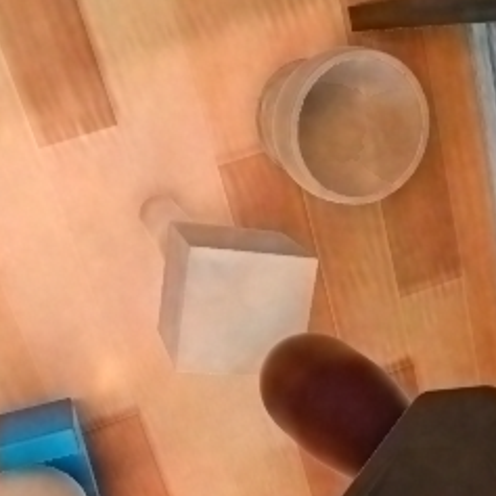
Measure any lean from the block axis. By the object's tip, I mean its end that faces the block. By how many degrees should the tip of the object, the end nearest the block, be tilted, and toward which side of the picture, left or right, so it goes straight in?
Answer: 4° to the right
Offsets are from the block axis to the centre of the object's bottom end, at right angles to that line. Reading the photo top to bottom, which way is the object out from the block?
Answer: Toward the bottom
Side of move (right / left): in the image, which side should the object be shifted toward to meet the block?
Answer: Left
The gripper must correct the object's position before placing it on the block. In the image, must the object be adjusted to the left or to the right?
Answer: To the left
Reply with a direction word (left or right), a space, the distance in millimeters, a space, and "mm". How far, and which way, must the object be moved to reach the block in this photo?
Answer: left 2 mm
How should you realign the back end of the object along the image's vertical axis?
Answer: Tilt it down
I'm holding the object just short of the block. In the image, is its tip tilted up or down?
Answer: Down
